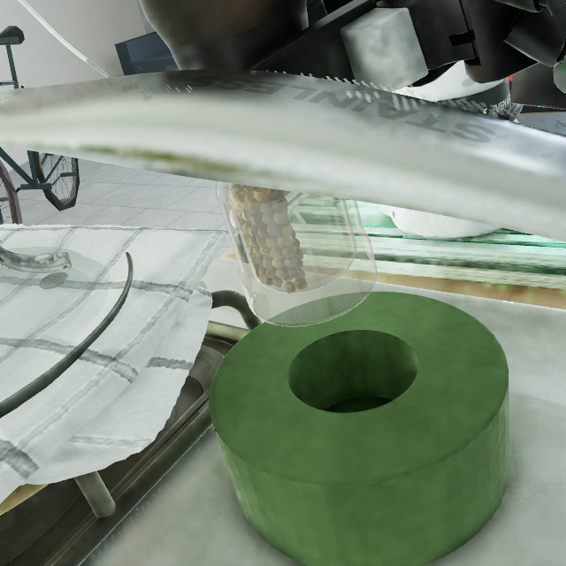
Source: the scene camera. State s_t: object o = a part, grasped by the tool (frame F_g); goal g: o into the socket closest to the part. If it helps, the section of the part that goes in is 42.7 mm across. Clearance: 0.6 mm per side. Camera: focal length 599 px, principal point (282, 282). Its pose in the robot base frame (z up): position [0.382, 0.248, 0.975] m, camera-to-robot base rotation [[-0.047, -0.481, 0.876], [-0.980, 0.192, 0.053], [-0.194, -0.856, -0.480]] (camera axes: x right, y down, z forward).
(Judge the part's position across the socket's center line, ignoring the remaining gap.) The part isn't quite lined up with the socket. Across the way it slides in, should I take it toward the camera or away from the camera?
toward
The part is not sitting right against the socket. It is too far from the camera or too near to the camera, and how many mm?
Too far from the camera, by 6.1 mm.
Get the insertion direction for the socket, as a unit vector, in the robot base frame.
[0.00, 0.00, -1.00]
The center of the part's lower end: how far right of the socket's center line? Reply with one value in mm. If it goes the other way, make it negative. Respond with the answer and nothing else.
-7.6
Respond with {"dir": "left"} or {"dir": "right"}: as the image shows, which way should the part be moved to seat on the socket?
{"dir": "right"}
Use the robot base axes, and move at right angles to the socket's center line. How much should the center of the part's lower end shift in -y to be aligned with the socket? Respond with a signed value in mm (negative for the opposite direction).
7.5
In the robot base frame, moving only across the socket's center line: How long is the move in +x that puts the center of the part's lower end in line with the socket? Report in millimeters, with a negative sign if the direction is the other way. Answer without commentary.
-6.2
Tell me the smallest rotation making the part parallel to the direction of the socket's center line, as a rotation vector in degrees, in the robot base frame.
[4, 0, 0]
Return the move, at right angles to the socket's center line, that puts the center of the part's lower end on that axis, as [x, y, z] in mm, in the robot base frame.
[-6.2, -7.5, 0.0]
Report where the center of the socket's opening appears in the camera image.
(351, 367)
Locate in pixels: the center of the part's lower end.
(313, 290)
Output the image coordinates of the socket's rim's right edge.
(416, 356)
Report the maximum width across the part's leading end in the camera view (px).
129 px
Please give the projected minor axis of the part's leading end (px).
66 px
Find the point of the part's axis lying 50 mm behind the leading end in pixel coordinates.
(271, 143)
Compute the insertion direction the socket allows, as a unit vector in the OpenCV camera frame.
[0.19, 0.86, 0.48]
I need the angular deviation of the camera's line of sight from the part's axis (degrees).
60°
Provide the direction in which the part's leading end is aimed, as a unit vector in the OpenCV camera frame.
[0.26, 0.84, 0.48]
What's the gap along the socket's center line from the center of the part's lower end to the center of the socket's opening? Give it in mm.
28.4 mm
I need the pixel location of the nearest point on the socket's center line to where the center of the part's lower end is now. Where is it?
(338, 295)
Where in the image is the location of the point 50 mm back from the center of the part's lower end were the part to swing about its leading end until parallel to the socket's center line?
(283, 140)
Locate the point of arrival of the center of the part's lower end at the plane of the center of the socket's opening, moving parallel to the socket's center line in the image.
(327, 360)
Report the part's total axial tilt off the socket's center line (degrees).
4°
